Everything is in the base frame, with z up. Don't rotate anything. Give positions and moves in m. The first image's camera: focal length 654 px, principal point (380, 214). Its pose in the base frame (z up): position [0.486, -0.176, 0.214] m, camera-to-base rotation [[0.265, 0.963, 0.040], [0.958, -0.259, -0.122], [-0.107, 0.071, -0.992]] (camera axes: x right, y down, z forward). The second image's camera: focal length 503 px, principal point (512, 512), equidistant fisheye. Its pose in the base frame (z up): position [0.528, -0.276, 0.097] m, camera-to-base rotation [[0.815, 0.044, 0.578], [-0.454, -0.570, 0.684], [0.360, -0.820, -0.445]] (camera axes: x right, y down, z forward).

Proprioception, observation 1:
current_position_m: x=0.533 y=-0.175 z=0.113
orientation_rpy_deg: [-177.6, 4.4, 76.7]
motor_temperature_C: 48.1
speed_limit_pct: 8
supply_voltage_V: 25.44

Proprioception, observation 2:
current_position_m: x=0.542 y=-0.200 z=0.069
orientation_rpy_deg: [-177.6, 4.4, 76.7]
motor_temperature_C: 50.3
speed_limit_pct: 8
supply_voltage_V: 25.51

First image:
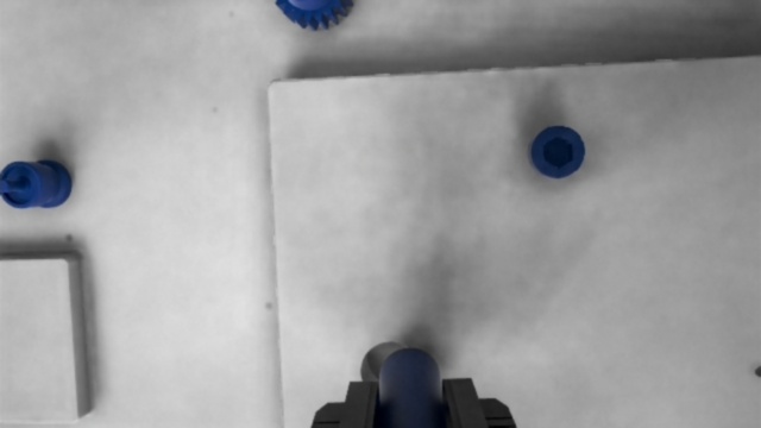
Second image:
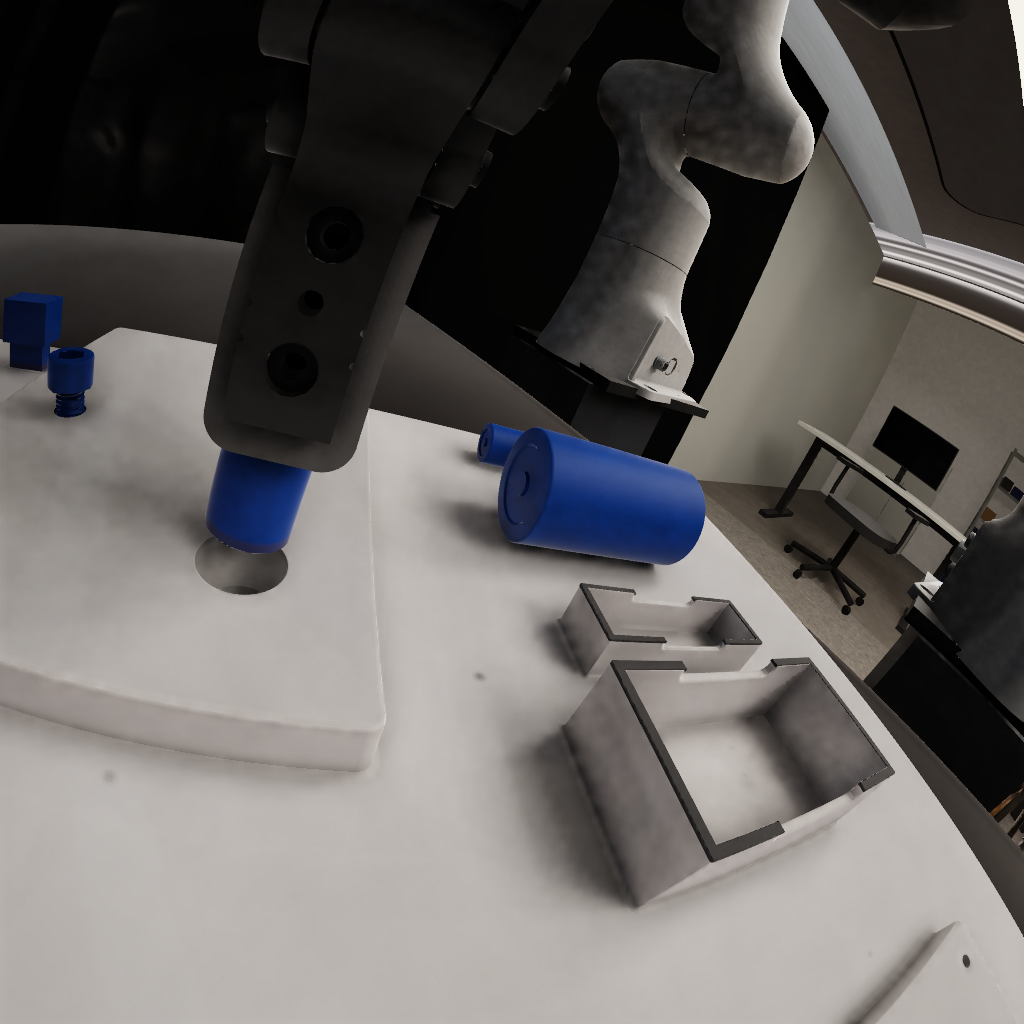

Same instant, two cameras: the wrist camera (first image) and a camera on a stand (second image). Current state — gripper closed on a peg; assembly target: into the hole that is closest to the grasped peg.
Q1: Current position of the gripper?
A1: x=0.542 y=-0.200 z=0.069
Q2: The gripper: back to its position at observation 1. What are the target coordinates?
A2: x=0.533 y=-0.175 z=0.113
